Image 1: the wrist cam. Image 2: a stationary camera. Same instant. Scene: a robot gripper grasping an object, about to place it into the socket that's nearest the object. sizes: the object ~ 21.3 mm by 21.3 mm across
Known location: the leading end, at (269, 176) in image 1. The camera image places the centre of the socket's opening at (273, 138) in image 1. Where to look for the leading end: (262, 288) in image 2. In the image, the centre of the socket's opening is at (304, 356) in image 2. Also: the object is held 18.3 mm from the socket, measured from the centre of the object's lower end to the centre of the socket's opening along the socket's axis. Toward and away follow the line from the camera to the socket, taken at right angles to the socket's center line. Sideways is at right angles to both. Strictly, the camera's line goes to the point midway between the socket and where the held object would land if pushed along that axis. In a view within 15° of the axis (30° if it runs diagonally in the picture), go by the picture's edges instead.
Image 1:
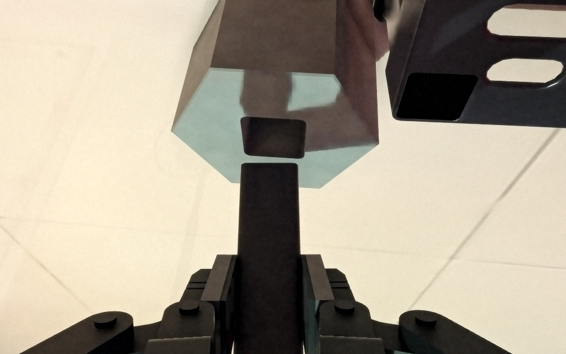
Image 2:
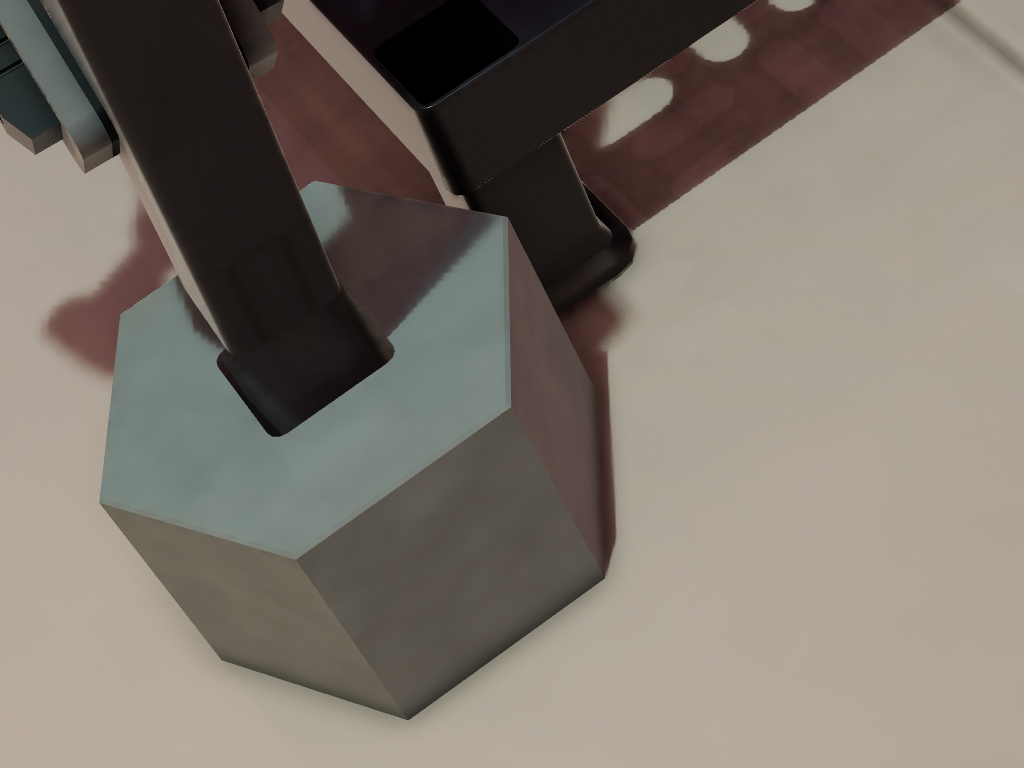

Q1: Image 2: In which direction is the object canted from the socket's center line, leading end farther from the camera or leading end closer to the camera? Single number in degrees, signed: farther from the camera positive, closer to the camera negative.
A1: +4
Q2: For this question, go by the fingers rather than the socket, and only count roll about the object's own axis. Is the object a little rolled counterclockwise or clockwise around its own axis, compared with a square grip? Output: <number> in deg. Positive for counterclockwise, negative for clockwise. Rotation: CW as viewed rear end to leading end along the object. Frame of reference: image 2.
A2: 0
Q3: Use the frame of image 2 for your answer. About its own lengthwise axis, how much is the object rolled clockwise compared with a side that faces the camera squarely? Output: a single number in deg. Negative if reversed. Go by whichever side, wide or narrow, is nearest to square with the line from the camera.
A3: -8
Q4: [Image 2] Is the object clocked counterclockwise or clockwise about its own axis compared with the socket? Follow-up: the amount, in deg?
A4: clockwise, 1°
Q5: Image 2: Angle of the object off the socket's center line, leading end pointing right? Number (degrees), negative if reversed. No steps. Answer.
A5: -5
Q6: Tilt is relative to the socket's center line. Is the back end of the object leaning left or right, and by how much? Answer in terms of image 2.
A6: Right, 5°
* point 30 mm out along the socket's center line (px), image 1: (266, 202)
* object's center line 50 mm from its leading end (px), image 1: (268, 307)
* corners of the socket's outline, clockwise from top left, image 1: (239, 116), (306, 120), (304, 159), (244, 155)
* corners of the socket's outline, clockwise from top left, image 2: (211, 358), (333, 273), (400, 353), (274, 442)
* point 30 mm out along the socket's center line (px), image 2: (233, 243)
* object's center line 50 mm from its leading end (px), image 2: (165, 77)
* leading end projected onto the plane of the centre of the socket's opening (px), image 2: (304, 356)
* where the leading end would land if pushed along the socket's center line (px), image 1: (273, 138)
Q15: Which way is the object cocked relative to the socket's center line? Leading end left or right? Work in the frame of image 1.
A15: left
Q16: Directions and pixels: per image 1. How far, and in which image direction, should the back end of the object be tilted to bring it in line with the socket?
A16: 5° to the left
